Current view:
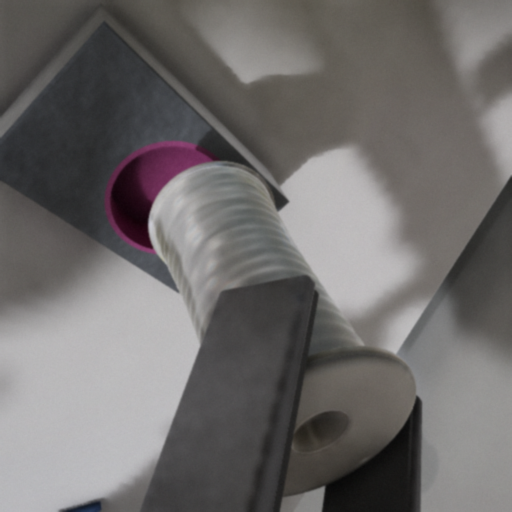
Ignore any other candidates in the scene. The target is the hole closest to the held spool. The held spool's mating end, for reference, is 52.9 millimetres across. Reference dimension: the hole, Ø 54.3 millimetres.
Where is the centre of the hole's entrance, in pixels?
(171, 201)

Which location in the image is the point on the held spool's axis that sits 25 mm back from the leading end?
(230, 254)

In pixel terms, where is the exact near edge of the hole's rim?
(151, 149)

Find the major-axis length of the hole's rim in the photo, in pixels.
119

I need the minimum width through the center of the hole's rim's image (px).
103

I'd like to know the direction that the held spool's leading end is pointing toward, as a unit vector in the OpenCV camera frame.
[-0.32, -0.55, 0.77]

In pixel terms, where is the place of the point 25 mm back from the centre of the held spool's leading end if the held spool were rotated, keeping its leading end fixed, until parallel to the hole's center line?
(227, 256)

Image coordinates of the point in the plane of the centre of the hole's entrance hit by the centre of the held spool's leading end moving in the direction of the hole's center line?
(199, 185)

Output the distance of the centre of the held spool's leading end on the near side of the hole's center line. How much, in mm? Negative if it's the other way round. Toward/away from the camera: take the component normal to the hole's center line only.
+3.5

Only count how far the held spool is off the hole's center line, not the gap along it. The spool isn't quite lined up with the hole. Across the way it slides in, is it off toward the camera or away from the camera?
toward

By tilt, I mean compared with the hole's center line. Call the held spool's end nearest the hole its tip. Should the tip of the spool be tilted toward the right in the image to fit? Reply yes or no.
yes

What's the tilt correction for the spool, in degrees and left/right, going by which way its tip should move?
3° right

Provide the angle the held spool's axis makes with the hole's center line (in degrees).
3

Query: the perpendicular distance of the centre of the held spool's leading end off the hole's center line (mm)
14.7
